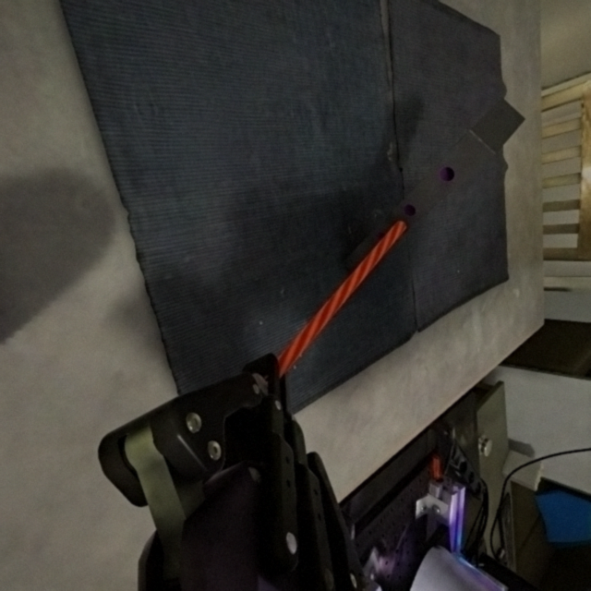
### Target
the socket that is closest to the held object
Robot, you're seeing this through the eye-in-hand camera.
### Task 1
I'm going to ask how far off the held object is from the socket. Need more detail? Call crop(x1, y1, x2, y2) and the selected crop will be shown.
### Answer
crop(350, 190, 450, 290)
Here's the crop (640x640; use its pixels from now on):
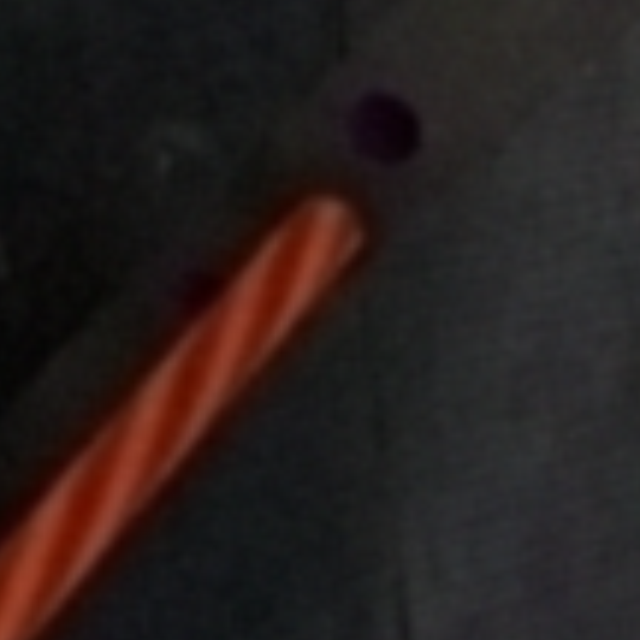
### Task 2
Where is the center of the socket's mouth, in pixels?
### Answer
(382, 127)
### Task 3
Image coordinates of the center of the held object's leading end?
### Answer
(329, 226)
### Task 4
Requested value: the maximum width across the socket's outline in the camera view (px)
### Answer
83 px
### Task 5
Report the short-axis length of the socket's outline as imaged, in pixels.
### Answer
68 px
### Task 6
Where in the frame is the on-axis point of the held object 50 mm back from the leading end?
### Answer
(132, 456)
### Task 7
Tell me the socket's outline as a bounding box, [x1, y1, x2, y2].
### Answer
[343, 90, 421, 164]
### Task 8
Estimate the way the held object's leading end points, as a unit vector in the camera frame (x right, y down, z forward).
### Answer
[0.61, -0.63, 0.48]
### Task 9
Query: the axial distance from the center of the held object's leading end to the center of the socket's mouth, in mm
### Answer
15 mm
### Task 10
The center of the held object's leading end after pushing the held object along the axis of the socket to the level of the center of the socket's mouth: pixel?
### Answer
(388, 162)
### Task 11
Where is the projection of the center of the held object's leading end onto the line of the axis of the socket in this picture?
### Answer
(321, 191)
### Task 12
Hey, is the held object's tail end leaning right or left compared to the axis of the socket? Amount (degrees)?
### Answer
right, 2°
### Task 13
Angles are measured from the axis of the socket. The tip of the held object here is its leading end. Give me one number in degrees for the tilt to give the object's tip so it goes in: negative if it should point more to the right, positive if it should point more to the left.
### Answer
-2°
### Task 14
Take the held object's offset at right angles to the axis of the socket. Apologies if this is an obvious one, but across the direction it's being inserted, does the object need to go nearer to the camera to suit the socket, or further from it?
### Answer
nearer
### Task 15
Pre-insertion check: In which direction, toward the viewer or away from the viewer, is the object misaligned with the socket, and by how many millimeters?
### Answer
Away from the viewer, 3 mm
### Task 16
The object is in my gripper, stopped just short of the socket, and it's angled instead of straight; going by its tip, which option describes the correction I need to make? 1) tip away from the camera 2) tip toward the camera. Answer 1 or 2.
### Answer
2
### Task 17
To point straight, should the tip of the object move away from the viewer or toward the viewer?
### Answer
toward
